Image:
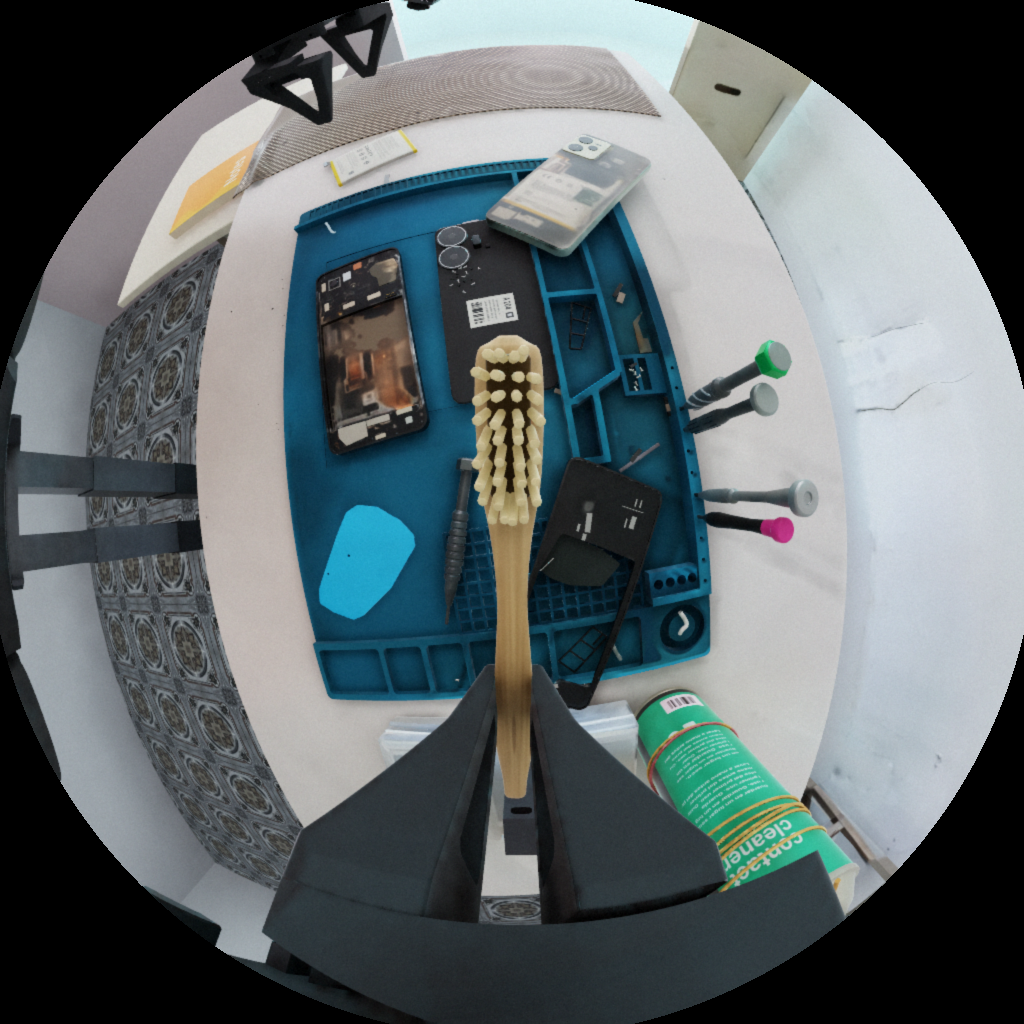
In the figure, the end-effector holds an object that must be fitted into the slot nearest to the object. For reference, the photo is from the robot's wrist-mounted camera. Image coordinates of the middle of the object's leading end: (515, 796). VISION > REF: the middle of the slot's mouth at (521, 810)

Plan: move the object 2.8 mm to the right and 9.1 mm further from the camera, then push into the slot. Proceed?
No. Tilt the object's rear end 26° further from the camera, pivoting on its leading end. Then make that move, and slide it straight in.
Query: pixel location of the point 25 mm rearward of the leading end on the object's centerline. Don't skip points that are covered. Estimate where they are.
(515, 779)
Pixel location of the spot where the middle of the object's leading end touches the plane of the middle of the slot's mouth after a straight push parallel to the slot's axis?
(516, 822)
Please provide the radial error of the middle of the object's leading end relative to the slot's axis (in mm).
9.5
